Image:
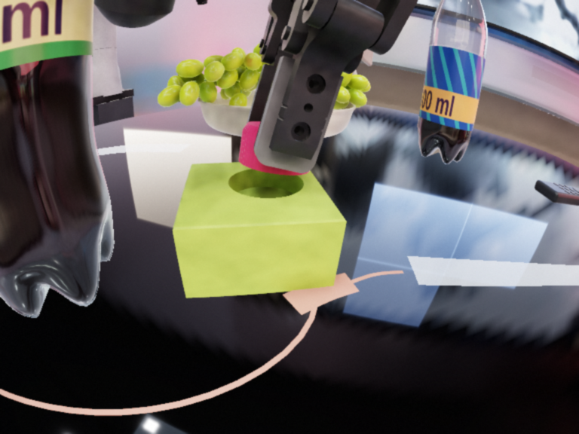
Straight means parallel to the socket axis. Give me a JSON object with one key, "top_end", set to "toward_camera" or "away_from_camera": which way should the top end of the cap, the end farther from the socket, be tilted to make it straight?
{"top_end": "toward_camera"}
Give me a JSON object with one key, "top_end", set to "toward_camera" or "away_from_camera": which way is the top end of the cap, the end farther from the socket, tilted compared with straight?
{"top_end": "away_from_camera"}
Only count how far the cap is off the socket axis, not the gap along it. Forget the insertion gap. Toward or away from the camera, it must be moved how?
Toward the camera
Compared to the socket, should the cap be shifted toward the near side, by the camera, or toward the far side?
Toward the near side, 4 mm.
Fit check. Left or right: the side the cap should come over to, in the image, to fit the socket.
Left
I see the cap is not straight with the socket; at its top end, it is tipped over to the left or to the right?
It is tipped to the right.
